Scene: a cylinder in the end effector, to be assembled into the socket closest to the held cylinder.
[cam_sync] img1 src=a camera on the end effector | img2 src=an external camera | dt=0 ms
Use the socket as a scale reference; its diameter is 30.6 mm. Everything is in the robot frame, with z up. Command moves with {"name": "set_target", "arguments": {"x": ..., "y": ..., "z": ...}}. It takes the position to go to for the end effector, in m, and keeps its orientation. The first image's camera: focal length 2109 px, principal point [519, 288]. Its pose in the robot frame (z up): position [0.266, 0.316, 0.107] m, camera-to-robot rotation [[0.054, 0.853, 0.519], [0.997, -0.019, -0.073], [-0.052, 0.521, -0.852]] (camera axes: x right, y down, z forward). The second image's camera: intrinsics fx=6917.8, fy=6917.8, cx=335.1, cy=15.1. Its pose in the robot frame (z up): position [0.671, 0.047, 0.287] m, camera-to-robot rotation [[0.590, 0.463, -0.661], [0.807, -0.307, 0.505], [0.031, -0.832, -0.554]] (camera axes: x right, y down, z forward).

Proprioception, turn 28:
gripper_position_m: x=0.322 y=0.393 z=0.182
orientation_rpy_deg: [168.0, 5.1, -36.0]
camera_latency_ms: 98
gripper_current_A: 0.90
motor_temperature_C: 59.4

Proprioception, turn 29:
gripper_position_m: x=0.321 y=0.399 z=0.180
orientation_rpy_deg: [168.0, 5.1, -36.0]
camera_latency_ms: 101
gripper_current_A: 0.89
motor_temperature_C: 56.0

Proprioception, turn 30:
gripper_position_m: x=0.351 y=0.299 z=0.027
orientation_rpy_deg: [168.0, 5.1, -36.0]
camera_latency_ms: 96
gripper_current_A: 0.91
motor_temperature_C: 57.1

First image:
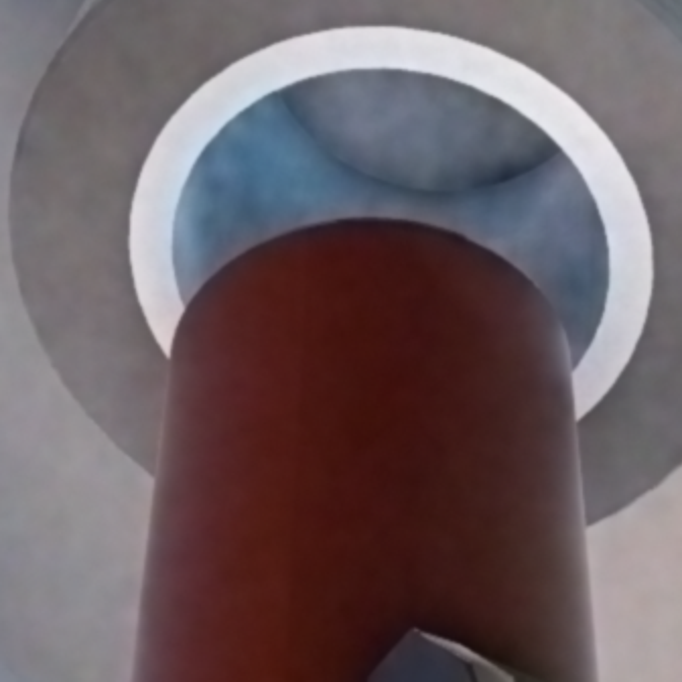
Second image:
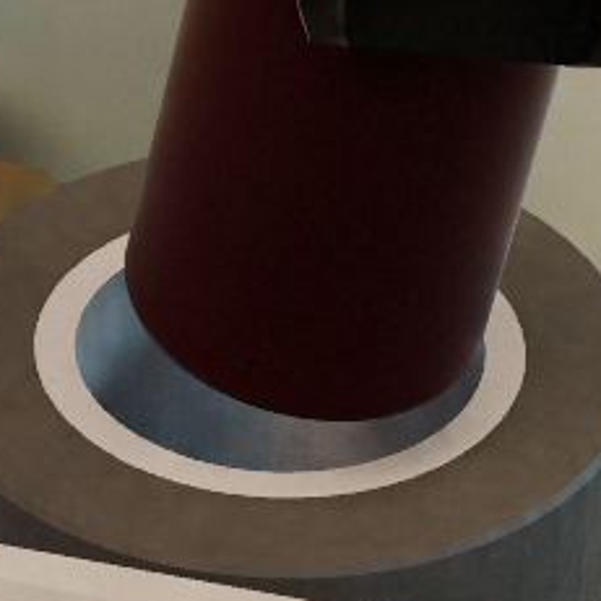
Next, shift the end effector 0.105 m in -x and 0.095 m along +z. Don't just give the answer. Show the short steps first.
Now at x=0.351 y=0.299 z=0.027
Move by x=-0.105 y=0.000 z=0.095
x: 0.351 - 0.105 = 0.246
y: 0.299 + 0.000 = 0.299
z: 0.027 + 0.095 = 0.122
So: {"name": "set_target", "arguments": {"x": 0.246, "y": 0.299, "z": 0.122}}
